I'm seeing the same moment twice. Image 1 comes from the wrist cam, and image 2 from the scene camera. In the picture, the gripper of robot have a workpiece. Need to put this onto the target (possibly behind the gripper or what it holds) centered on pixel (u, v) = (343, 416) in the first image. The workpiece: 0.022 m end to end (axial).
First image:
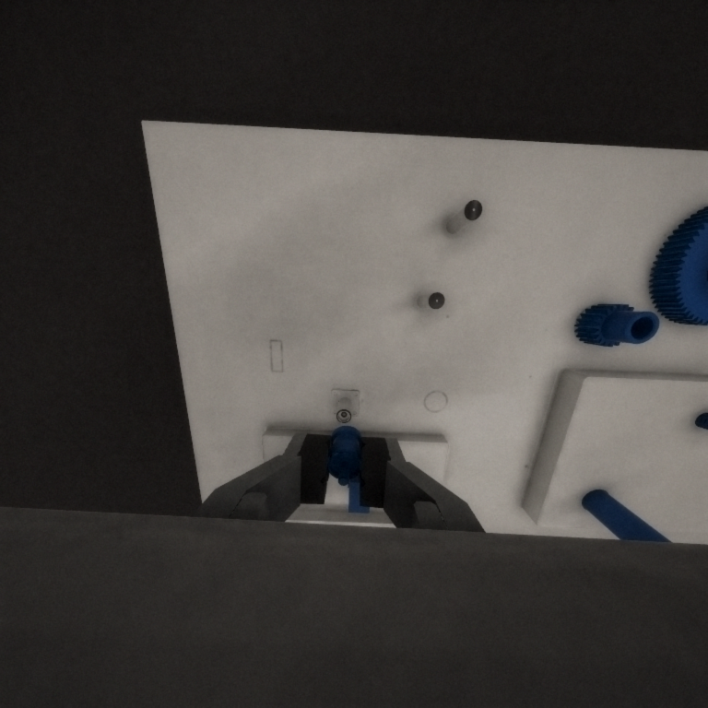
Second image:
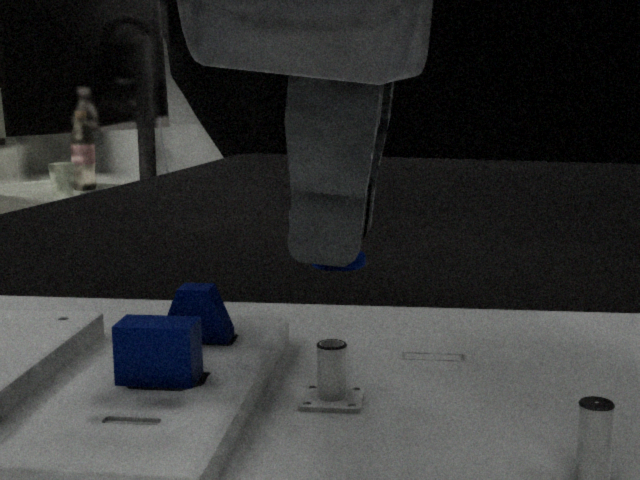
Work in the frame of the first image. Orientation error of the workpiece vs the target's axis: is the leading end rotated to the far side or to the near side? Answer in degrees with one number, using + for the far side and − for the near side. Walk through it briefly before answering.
If it were straight, the workpiece would be seen about 36° from end-on
It's seen about 36° from end-on
Its back end leans 36 - 36 = 0°
Answer: 0
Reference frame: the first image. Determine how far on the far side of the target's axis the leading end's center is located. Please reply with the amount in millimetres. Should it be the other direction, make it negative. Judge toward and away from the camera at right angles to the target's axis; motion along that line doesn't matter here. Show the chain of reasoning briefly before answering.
The first image: leading end at (346, 439), target at (343, 416)
The second image: leading end at (338, 265), target at (331, 343)
Let g be the gap along the axis, d the offset away from the first image's camera, and s the offset to the right in the first image
s ≈ 2.1 mm
In the first image it looks 9.6 mm out along the axis: 0.51 g + 0.86 d - 0.02 s = 9.6
In the second image it looks 20.7 mm out along the axis: 0.95 g + 0.05 d - 0.31 s = 20.7
Solving: g = 22.6 mm, d = -2.2 mm
Answer: -2.2
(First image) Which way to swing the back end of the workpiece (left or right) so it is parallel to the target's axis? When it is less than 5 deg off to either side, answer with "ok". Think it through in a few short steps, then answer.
Leading end at (346, 439)
20 mm back along its center line: (343, 476)
If it were straight, that would be at (344, 476)
The difference has a component of 0.7 px left
At about 2.88 px/mm, that's 0.7 / 2.88 = 0.2 mm
Its back end leans asin(0.2 / 20) = 1° that way, so its leading end points right
Answer: ok
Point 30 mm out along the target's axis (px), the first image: (340, 455)
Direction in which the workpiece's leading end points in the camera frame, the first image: [0.01, -0.23, 0.97]
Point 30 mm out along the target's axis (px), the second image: (331, 237)
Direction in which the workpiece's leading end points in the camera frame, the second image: [0.00, 0.98, 0.19]
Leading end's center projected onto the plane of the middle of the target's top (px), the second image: (338, 346)
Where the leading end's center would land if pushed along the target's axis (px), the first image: (347, 413)
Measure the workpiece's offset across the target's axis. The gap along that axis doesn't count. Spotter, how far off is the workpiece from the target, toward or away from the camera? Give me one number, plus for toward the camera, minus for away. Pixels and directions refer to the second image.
+2.4 mm
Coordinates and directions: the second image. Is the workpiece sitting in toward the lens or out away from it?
in
